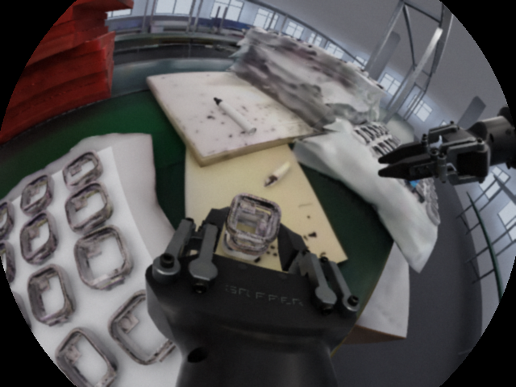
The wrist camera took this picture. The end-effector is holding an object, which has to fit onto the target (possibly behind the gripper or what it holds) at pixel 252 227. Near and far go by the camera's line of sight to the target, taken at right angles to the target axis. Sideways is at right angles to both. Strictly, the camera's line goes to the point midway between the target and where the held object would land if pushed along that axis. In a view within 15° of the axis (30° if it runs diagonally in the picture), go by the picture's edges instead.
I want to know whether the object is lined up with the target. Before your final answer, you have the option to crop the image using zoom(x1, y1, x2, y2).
zoom(210, 180, 310, 280)
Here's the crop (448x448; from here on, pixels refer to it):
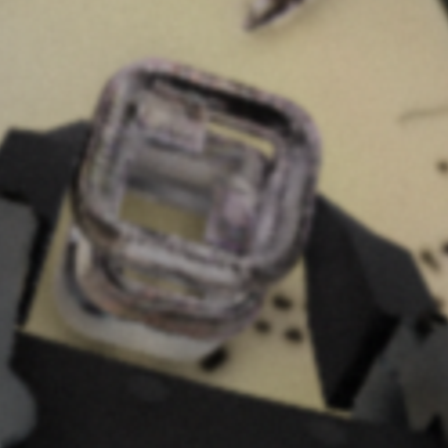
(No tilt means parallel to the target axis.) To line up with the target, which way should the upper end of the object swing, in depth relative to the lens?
Away from the lens
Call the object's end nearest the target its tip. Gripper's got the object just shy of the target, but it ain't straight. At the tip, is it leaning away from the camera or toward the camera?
Away
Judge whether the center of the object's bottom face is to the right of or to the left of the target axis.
Left
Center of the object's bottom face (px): (194, 182)
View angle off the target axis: 33 degrees
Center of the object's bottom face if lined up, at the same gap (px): (203, 191)
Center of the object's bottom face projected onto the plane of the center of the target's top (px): (182, 203)
